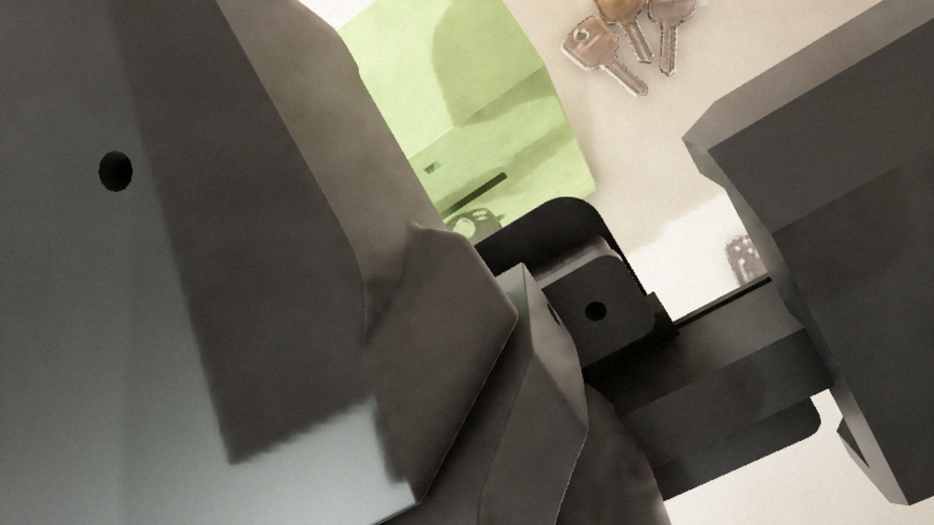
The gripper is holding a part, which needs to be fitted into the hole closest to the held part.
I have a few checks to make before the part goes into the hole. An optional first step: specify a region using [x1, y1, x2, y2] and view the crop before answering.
[350, 110, 540, 300]
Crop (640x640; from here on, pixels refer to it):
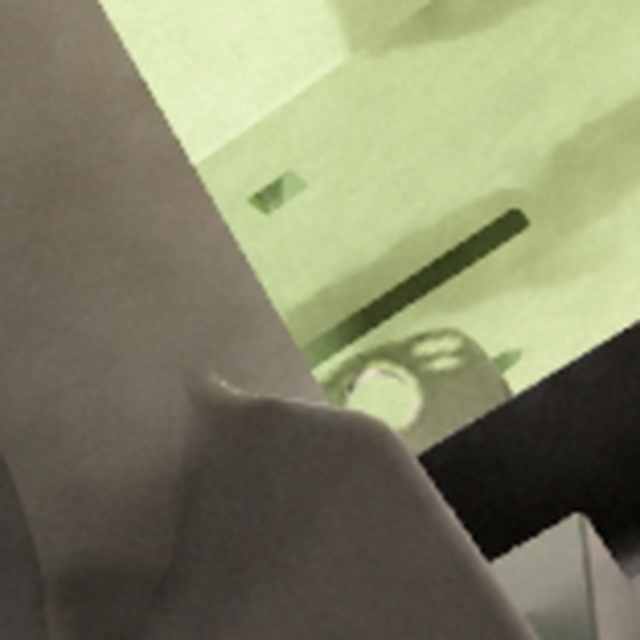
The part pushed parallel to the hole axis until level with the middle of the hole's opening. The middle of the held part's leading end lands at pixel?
(331, 313)
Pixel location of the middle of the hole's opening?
(406, 293)
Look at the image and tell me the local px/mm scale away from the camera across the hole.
3.8
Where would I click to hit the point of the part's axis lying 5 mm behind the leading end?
(377, 400)
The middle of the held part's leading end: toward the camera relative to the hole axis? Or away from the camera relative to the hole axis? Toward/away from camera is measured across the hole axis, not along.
Toward
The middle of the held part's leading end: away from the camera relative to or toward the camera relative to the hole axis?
Toward
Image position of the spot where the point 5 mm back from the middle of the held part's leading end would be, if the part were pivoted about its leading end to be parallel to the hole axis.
(379, 399)
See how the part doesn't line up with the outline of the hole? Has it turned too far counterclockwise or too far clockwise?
clockwise
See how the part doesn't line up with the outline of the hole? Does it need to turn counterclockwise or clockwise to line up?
counterclockwise
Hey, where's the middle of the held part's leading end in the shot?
(355, 356)
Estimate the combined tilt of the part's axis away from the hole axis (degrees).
2.7 degrees
